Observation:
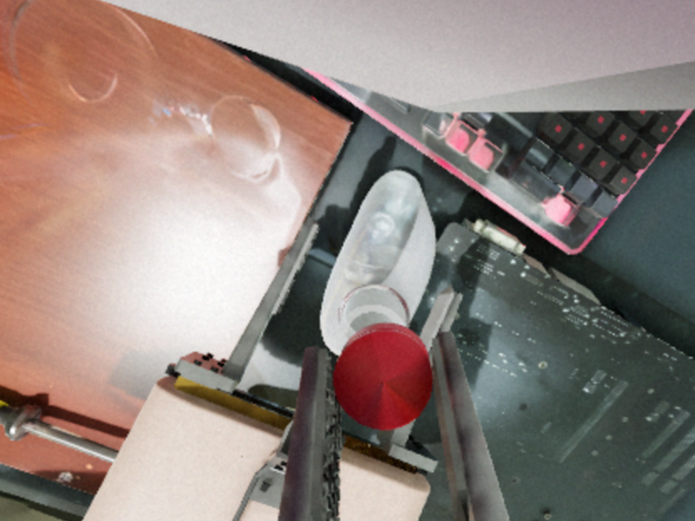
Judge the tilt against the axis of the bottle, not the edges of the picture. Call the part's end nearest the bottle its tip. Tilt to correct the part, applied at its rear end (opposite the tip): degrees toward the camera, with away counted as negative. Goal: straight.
-16°
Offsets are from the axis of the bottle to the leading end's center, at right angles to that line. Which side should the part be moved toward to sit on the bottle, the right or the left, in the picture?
left
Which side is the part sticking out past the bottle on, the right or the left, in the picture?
right
